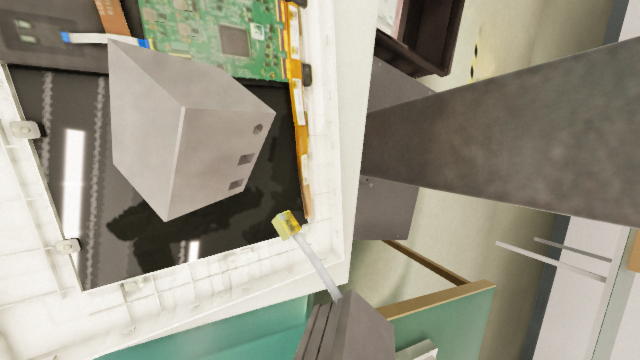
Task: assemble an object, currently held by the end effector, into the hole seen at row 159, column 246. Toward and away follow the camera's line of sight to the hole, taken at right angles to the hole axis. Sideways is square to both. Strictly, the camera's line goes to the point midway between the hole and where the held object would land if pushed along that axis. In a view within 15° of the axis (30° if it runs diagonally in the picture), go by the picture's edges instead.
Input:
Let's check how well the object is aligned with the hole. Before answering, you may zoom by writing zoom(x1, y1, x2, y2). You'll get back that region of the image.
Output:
zoom(140, 110, 330, 300)
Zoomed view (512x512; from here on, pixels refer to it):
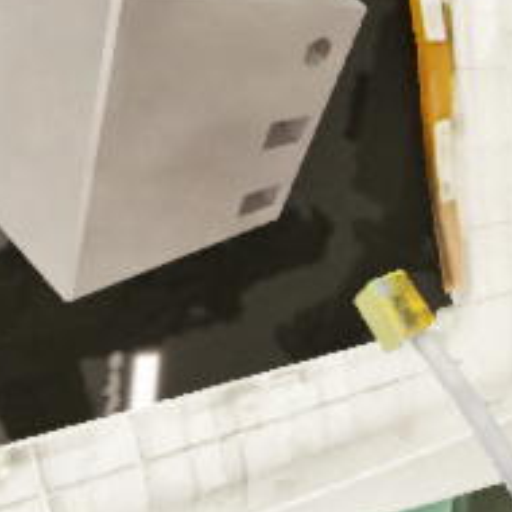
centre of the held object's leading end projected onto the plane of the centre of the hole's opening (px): [245, 157]
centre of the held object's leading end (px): [378, 283]
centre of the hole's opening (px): [286, 132]
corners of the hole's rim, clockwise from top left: [271, 123], [310, 115], [299, 141], [261, 151]
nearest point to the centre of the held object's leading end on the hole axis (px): [415, 249]
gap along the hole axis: 35.5 mm

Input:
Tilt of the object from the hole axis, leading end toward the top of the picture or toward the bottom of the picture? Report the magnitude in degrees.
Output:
14 deg up

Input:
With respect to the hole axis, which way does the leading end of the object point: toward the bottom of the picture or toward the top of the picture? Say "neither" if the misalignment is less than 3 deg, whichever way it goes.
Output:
up

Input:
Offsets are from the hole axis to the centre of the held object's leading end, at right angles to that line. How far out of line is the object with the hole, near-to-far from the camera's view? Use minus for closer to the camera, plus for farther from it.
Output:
-3.5 mm

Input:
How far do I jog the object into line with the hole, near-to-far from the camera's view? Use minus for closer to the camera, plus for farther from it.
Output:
+3.5 mm

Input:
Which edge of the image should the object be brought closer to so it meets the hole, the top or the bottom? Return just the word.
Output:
top

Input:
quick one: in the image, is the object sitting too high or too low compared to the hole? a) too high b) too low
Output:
b

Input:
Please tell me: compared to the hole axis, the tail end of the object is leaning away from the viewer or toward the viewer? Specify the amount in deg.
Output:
1 deg toward

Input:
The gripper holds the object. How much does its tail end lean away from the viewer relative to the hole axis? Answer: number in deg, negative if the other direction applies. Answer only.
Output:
-1
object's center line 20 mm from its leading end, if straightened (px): [462, 362]
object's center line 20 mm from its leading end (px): [440, 382]
